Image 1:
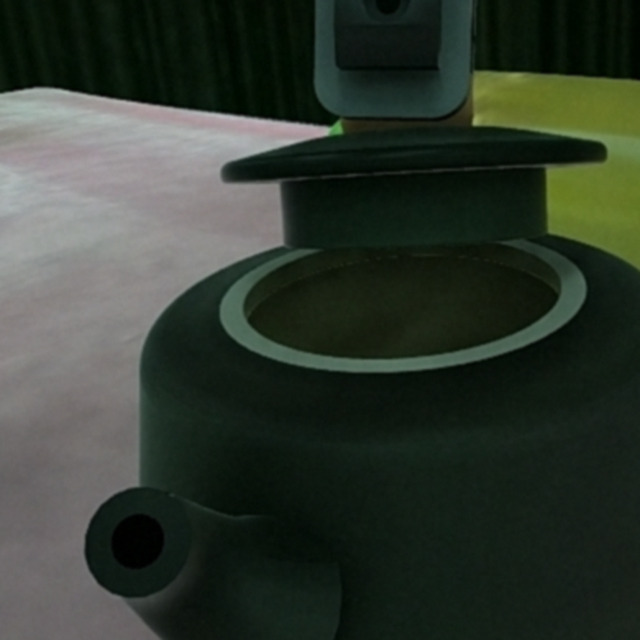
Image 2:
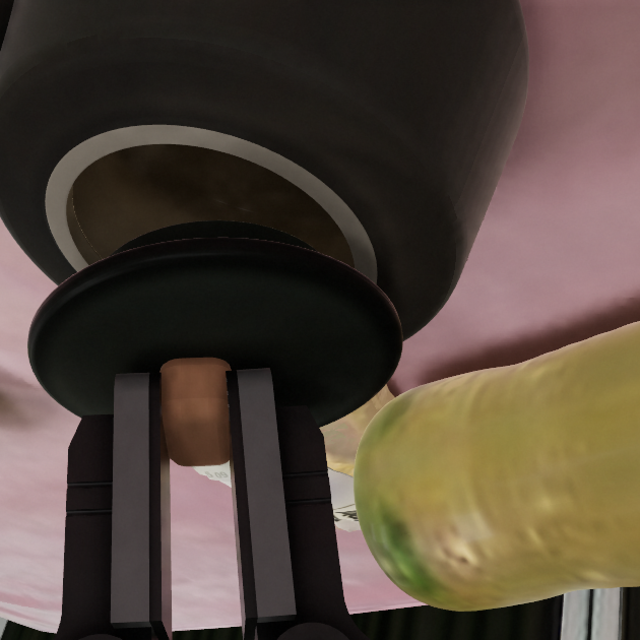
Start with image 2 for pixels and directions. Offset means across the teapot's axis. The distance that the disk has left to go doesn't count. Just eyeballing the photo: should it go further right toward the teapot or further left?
It should go further left.

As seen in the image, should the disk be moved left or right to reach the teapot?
Left

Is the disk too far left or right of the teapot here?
right

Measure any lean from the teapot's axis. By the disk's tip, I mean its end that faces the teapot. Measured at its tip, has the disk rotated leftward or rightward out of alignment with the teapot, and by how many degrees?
Leftward, 15°

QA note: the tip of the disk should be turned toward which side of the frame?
Right

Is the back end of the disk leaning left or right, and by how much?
Right, 15°

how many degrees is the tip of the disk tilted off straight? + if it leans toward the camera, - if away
-3°

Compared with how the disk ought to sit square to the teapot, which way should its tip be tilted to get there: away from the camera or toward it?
Toward it

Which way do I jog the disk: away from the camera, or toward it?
toward

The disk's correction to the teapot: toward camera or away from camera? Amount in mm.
Toward camera, 1.9 mm.

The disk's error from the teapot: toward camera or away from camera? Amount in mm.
Away from camera, 1.9 mm.
